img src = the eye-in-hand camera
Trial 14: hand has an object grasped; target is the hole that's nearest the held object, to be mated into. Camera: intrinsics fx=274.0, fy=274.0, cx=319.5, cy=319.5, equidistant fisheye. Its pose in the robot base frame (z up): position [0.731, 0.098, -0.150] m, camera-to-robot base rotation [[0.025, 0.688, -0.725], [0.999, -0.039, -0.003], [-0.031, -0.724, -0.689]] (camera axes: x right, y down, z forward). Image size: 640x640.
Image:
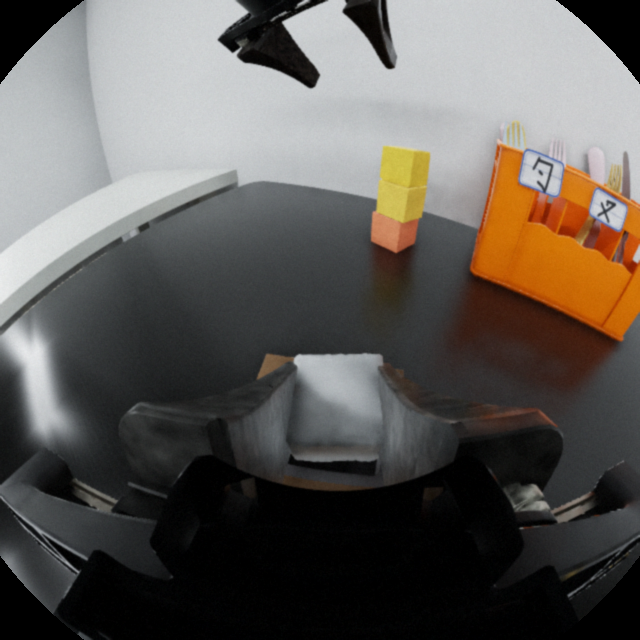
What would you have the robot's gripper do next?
Swing the object's upper end 6 deg to the far side, pivoting on its leading end. Roll it 8 deg clockwise, as seen from its upper end. Then guide it straight in.
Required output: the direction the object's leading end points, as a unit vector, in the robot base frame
[-0.10, 0.02, -0.99]
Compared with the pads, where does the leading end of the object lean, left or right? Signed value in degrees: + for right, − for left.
+1
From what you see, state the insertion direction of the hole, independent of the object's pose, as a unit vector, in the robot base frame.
[0.00, 0.00, -1.00]
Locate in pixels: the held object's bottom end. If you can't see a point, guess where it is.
(335, 422)
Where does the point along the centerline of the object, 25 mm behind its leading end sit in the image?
(336, 397)
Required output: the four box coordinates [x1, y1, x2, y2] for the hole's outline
[278, 381, 385, 477]
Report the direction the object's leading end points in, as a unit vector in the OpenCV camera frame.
[0.05, 0.65, 0.76]
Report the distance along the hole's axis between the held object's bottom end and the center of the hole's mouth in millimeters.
2.0 mm
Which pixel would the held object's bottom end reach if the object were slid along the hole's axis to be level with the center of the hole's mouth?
(335, 424)
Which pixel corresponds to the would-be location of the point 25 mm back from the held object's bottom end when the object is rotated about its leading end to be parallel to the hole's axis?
(337, 391)
